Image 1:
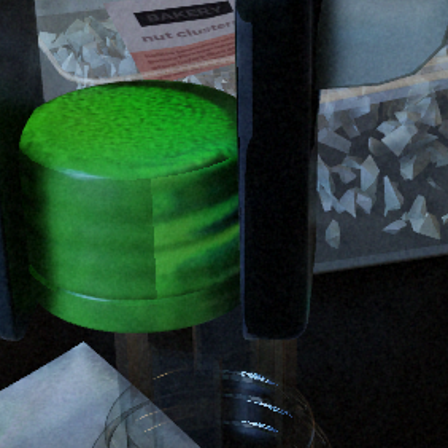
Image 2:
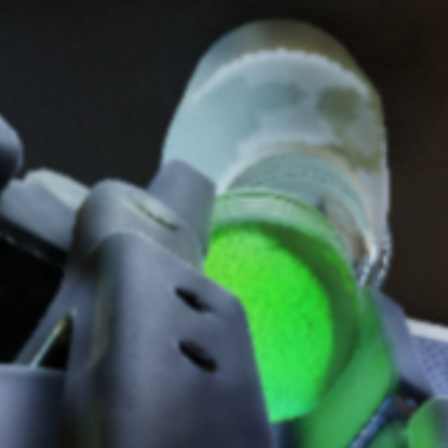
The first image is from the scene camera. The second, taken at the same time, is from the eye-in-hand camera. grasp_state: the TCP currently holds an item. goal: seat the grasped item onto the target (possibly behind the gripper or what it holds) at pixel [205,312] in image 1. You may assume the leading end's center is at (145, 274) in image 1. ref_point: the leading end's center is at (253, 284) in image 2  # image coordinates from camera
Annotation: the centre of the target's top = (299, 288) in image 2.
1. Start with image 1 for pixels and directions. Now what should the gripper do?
Move the item 0.64 cm right. Then guide it straight on.
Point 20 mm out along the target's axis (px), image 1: (199, 146)
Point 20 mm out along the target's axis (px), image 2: (305, 337)
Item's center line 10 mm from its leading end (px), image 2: (254, 308)
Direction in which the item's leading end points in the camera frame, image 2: [-0.13, -0.17, 0.98]
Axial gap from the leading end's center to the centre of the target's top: 0.57 cm
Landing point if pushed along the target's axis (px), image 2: (253, 272)
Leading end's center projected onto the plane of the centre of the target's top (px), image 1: (147, 319)

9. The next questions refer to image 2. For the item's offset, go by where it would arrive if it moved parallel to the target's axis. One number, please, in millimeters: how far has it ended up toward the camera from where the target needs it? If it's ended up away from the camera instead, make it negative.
+2.6 mm
